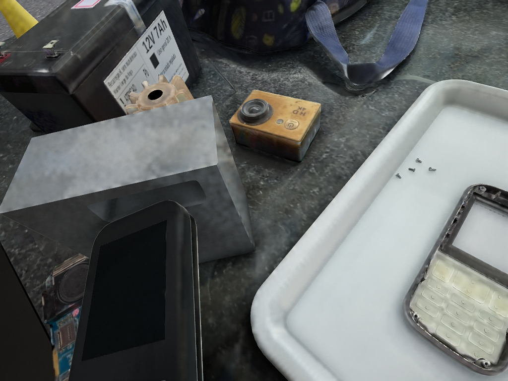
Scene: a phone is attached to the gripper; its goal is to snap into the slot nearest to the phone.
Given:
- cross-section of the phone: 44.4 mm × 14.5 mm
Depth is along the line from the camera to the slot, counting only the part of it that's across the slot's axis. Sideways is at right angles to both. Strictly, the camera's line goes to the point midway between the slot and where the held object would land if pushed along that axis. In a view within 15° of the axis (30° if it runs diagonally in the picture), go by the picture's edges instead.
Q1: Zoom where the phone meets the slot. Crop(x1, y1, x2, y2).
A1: crop(0, 101, 280, 381)
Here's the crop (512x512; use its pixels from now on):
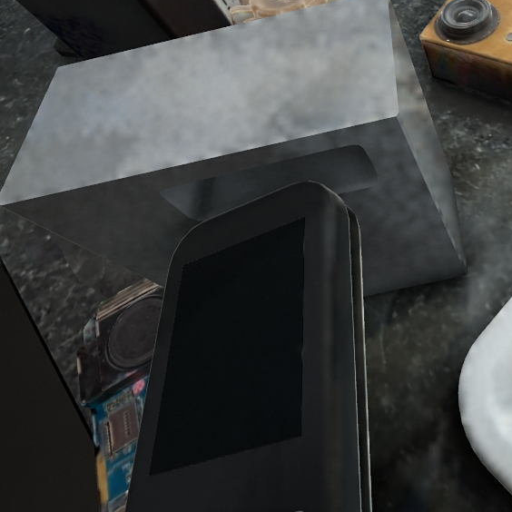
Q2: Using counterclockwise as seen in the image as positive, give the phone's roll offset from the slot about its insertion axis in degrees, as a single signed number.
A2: 13
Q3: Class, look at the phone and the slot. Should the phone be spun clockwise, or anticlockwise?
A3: clockwise
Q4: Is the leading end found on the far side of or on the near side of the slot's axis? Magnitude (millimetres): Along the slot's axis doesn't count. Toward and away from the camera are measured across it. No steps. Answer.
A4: Far side, 7.0 mm
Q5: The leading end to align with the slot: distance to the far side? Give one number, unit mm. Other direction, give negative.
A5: -7.0
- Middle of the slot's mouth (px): [273, 186]
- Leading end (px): [267, 211]
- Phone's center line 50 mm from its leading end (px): [249, 455]
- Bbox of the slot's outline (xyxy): [151, 142, 384, 224]
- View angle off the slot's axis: 57 degrees
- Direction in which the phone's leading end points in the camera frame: [-0.17, -0.81, 0.56]
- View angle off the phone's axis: 59 degrees
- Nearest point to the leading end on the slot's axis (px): [272, 195]
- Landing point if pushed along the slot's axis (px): [268, 201]
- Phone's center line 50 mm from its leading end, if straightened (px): [245, 456]
